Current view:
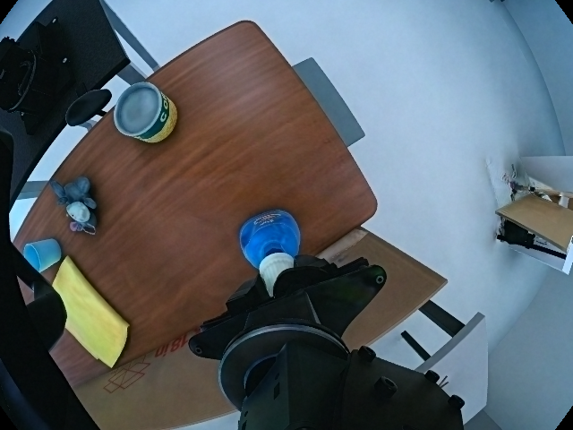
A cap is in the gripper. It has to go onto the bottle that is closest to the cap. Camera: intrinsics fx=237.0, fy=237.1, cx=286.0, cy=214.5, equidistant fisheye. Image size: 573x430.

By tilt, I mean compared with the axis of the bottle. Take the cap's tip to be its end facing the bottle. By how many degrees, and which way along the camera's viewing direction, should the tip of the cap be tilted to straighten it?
25° away from the camera
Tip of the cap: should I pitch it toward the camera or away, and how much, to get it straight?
Away, 25°
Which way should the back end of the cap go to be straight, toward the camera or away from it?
Toward the camera, by 25°.
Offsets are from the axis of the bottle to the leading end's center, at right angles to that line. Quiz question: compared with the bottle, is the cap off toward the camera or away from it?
Toward it
